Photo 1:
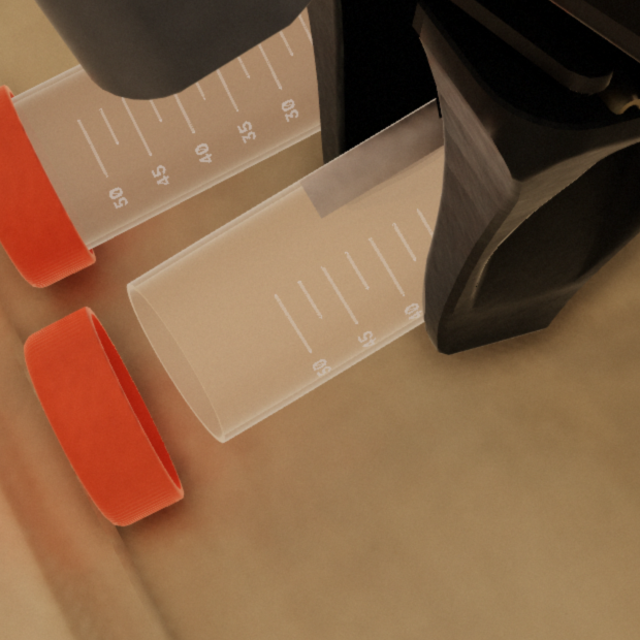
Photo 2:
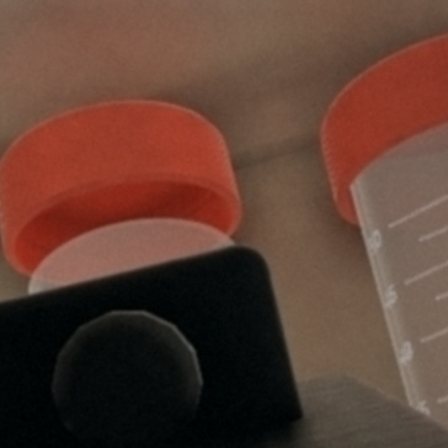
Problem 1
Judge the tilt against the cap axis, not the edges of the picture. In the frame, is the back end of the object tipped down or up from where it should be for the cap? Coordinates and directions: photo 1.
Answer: up

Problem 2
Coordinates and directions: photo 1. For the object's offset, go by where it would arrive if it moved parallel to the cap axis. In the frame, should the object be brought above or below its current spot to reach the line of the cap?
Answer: Below

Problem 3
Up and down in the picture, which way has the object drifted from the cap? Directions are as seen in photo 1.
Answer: Up

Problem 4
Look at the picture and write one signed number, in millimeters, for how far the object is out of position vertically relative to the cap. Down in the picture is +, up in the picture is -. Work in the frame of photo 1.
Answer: -2.6 mm

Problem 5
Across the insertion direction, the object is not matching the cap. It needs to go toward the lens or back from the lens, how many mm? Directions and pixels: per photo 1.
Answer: Back from the lens, 2.9 mm.

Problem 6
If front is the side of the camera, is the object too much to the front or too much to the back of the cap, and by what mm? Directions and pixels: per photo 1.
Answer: Too much to the front, 2.9 mm.

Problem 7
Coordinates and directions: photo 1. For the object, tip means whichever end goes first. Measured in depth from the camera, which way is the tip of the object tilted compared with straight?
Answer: Away from the camera

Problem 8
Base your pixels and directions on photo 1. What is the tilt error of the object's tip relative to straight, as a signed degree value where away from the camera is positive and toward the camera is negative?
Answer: +5.8°
